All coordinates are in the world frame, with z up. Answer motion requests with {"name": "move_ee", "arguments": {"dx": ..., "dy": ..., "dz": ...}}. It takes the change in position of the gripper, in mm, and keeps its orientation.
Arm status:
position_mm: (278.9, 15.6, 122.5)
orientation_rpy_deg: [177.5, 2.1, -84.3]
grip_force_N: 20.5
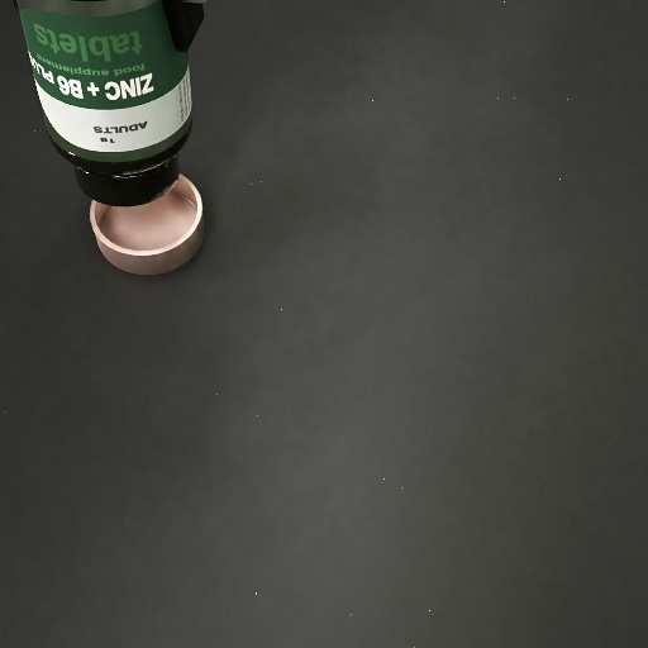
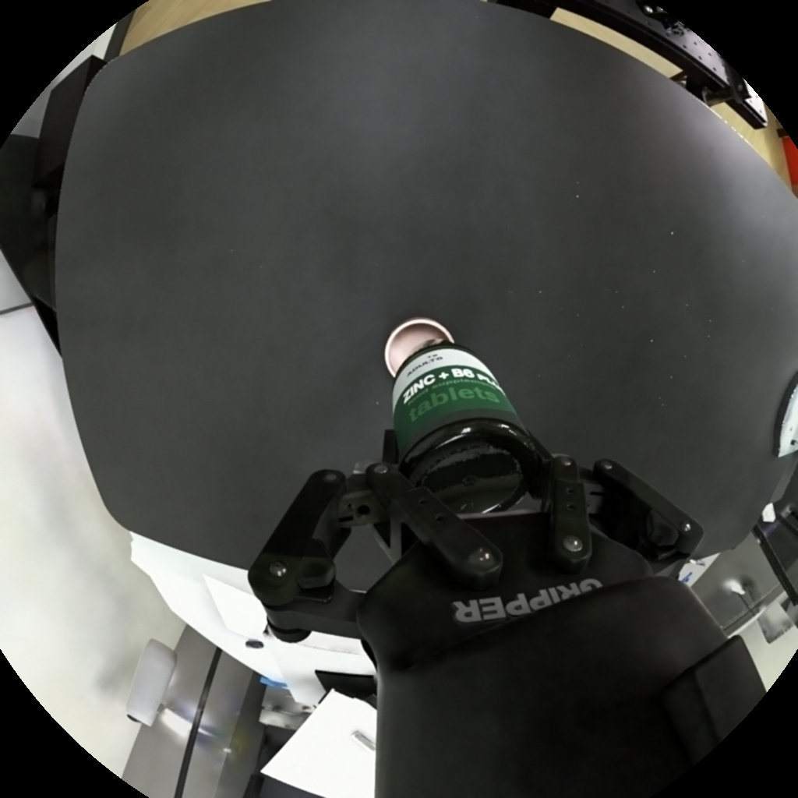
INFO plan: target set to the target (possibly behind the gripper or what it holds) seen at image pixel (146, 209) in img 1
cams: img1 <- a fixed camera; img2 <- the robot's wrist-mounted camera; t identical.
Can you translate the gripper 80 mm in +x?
{"name": "move_ee", "arguments": {"dx": 80.0, "dy": 0.0, "dz": 0.0}}

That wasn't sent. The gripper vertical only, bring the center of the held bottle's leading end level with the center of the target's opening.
{"name": "move_ee", "arguments": {"dx": 0.0, "dy": 0.0, "dz": -15.0}}
